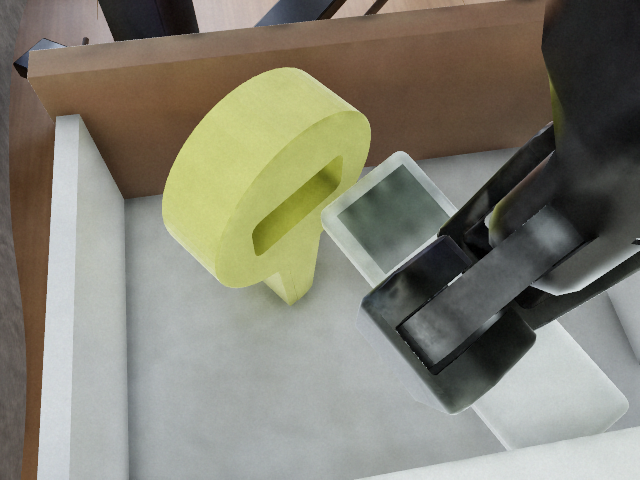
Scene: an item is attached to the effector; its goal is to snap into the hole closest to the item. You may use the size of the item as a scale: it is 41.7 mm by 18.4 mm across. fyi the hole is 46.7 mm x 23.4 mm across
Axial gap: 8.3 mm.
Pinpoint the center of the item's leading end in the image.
[358, 185]
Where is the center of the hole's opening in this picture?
[299, 205]
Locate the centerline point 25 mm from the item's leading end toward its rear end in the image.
[400, 233]
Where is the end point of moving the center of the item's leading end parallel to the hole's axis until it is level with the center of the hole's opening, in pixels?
[343, 172]
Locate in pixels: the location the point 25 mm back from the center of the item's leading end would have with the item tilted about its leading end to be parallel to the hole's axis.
[408, 224]
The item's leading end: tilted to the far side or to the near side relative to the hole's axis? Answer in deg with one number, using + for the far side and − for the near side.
-6
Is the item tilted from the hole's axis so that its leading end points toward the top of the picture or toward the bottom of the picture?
up
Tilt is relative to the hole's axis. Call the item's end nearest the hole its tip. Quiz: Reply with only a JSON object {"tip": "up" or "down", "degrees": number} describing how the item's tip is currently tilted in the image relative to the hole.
{"tip": "up", "degrees": 10}
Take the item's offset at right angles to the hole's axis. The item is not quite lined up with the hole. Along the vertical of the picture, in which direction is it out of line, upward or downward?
Upward
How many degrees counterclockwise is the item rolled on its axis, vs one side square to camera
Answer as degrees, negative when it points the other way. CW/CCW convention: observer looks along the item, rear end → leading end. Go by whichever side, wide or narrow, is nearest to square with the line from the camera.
-12
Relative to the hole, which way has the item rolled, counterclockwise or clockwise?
counterclockwise
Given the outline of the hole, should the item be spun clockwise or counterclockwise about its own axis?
clockwise
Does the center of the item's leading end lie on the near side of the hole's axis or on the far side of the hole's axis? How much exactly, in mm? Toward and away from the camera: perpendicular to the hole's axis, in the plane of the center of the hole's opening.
13.8 mm to the far side
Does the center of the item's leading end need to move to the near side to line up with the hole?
yes
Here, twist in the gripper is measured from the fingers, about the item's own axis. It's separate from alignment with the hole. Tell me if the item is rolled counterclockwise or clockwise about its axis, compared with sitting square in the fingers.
counterclockwise
